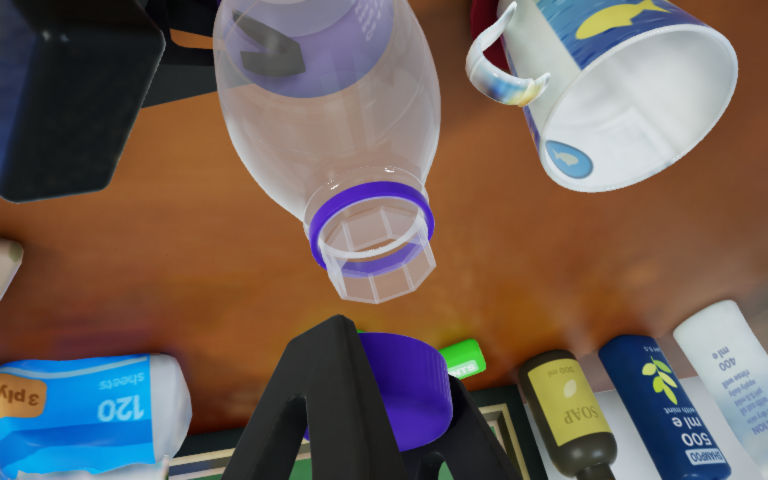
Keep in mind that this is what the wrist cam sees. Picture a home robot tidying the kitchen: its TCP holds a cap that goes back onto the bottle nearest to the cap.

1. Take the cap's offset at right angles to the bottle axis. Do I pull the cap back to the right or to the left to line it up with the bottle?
right
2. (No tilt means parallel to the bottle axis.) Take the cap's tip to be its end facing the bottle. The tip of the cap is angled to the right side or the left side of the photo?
It is angled to the right side.
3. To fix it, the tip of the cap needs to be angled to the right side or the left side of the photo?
It needs to be angled to the left side.
